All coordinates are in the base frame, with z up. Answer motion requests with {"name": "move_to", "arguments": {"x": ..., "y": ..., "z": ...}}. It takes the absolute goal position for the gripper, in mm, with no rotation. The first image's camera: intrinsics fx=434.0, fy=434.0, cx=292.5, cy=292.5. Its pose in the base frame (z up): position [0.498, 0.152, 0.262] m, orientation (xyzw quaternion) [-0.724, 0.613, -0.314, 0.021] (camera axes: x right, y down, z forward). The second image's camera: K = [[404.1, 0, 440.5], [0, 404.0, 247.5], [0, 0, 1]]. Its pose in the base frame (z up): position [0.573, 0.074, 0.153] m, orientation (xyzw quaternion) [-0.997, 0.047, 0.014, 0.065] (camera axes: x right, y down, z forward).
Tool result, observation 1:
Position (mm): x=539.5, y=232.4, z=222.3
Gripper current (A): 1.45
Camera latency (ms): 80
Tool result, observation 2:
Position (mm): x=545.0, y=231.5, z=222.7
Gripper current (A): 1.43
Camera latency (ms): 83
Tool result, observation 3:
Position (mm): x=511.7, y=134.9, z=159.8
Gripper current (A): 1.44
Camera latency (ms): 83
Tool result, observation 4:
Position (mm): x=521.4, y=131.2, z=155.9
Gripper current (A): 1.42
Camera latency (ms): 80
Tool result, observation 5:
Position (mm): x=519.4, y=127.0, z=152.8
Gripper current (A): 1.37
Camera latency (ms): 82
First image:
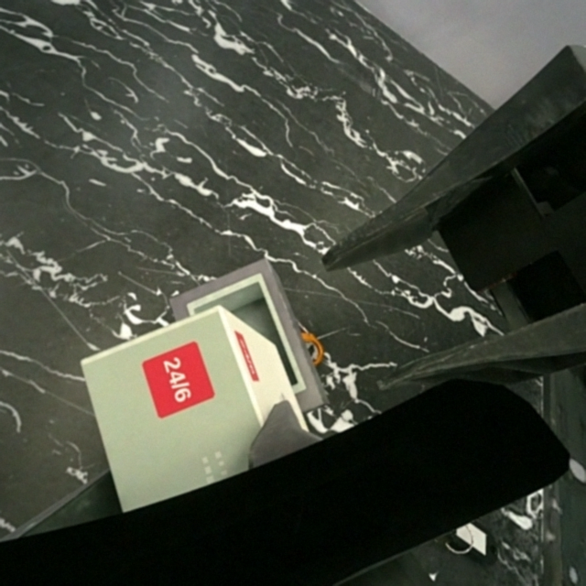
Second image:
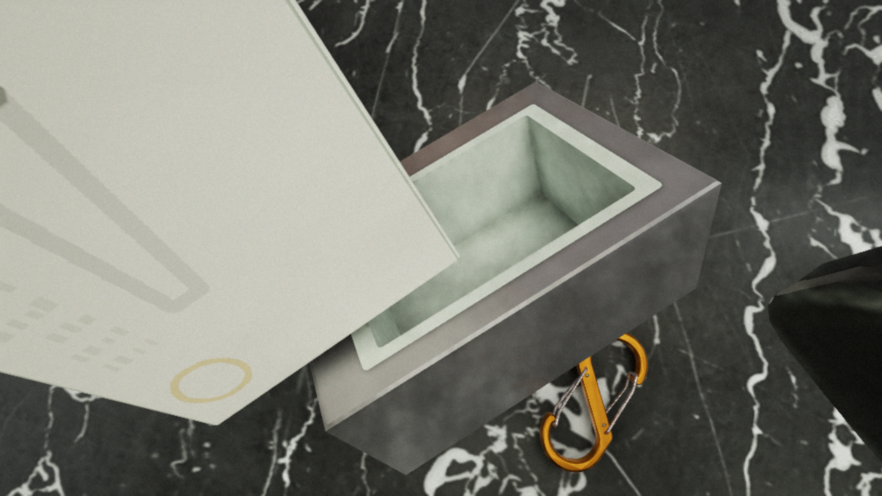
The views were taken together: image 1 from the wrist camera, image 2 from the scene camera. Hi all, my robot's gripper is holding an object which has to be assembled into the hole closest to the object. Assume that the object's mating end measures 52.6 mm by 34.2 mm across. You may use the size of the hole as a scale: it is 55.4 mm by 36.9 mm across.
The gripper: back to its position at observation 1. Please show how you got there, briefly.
Now at x=519.4, y=127.0, z=152.8
Move by x=20.1, y=105.4, z=69.5
x: 519.4 + 20.1 = 539.5
y: 127.0 + 105.4 = 232.4
z: 152.8 + 69.5 = 222.3
=> {"name": "move_to", "arguments": {"x": 539.5, "y": 232.4, "z": 222.3}}

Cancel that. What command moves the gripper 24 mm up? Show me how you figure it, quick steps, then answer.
Now at x=519.4, y=127.0, z=152.8
Move by x=0.0, y=0.0, z=24.0
x: 519.4 + 0.0 = 519.4
y: 127.0 + 0.0 = 127.0
z: 152.8 + 24.0 = 176.8
=> {"name": "move_to", "arguments": {"x": 519.4, "y": 127.0, "z": 176.8}}
